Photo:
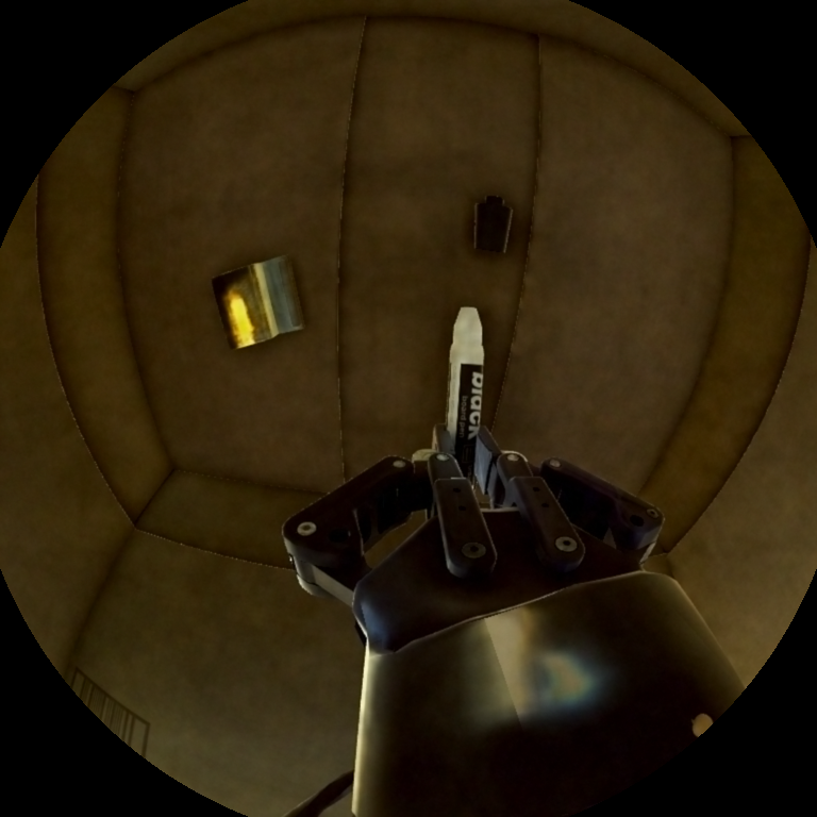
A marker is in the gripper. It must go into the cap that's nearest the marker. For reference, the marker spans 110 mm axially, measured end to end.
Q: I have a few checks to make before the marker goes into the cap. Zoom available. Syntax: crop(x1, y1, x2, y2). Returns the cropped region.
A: crop(360, 200, 560, 400)
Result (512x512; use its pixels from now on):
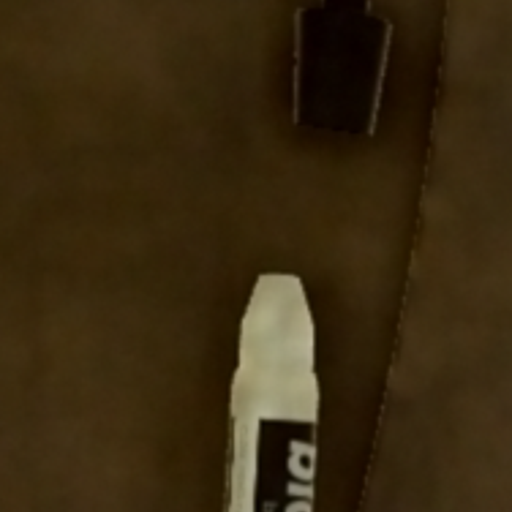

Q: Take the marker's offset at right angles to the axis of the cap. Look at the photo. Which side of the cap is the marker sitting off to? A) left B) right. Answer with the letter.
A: A

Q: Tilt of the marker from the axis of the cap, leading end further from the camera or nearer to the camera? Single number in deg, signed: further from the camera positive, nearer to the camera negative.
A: 21

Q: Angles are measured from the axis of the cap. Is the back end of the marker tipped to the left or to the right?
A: right

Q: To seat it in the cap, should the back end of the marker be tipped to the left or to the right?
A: left
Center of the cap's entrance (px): (333, 127)
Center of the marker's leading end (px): (279, 278)
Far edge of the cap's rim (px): (332, 128)
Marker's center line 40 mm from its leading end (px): (270, 476)
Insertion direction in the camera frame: [0.06, -0.86, -0.50]
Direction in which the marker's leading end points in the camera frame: [0.04, -0.99, -0.15]

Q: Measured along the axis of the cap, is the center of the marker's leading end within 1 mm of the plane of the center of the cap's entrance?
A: No
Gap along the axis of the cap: 3.18 cm
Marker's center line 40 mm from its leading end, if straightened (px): (254, 458)
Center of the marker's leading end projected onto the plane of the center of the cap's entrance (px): (296, 122)
